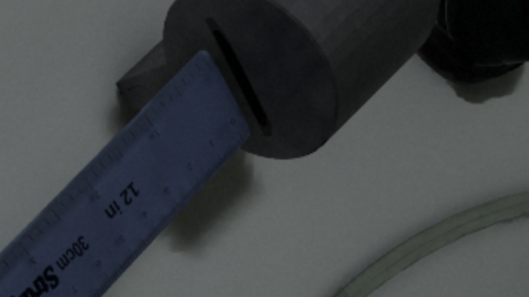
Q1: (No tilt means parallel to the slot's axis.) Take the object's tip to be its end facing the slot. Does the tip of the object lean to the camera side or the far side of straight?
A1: It leans to the far side, by 5°.

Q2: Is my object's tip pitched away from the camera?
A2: Yes.

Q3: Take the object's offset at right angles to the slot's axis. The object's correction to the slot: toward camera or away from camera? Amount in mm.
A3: Toward camera, 1.5 mm.

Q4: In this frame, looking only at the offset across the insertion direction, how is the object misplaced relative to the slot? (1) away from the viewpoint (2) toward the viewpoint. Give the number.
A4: 1

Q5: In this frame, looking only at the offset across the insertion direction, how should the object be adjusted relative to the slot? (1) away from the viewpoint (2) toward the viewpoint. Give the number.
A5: 2
